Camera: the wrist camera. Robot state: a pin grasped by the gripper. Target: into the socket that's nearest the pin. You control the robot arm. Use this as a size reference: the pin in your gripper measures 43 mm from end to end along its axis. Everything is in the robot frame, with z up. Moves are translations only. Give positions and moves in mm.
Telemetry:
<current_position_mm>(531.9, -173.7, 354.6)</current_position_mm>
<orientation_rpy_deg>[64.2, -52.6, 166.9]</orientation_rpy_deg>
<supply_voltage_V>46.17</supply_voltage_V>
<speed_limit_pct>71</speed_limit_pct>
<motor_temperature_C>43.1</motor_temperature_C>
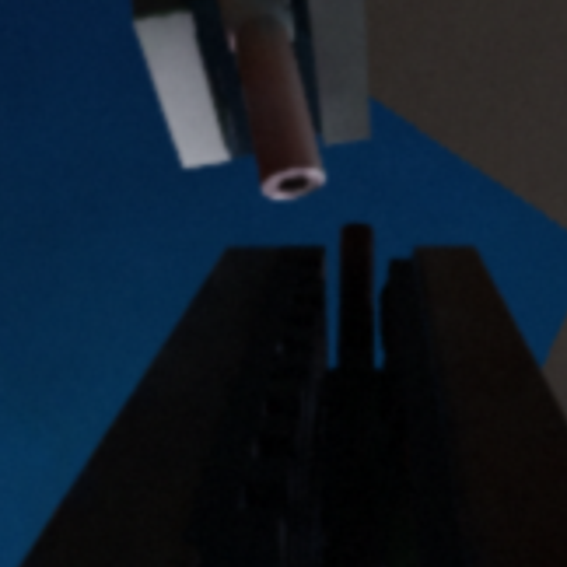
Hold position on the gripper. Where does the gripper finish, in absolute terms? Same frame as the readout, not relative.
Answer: (531.9, -173.7, 354.6)
